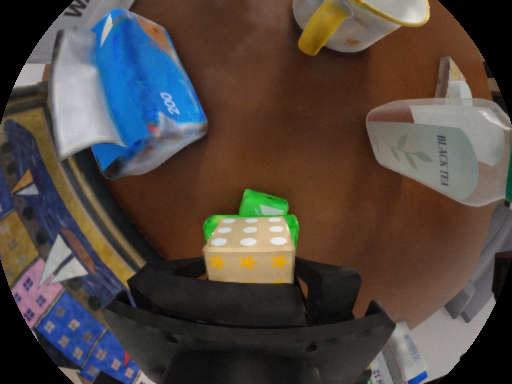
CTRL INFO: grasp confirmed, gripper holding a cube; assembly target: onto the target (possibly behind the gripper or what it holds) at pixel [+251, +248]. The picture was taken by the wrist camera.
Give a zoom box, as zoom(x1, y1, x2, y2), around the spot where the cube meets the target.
zoom(130, 180, 320, 370)
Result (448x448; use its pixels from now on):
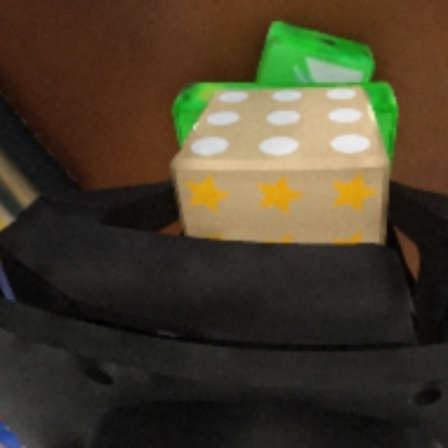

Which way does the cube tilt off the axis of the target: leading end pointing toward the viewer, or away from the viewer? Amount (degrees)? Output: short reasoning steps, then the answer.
If it were straight, the cube would be seen about 37° from end-on
It's seen about 29° from end-on
Its tail end leans 37 - 29 = 8° toward the viewer, so its leading end points away from the viewer
=> 8° away

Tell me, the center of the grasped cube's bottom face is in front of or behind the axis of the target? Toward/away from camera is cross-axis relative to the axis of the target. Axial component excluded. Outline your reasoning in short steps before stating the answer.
Leading end at (292, 154), target at (285, 162)
Gap along the axis ≈ 5.3 mm
Pushed straight on, it lands at (292, 146)
Its miss has a component of 16.6 px toward the viewer
Scale that way ≈ 2.06 px/mm
Offset = 16.6 / 2.06 = 8.1 mm
=> In front

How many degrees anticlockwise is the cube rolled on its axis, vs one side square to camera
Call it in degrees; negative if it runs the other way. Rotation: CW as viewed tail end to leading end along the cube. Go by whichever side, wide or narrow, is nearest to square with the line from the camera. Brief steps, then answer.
Across its leading end, its midline runs from (222, 154) to (363, 151)
Square to the camera, that would run from (221, 146) to (363, 160)
So it's rolled about 8° anticlockwise
=> 8

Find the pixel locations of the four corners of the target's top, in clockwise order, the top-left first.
(173, 109), (397, 109), (385, 203), (191, 201)

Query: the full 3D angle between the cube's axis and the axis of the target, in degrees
8
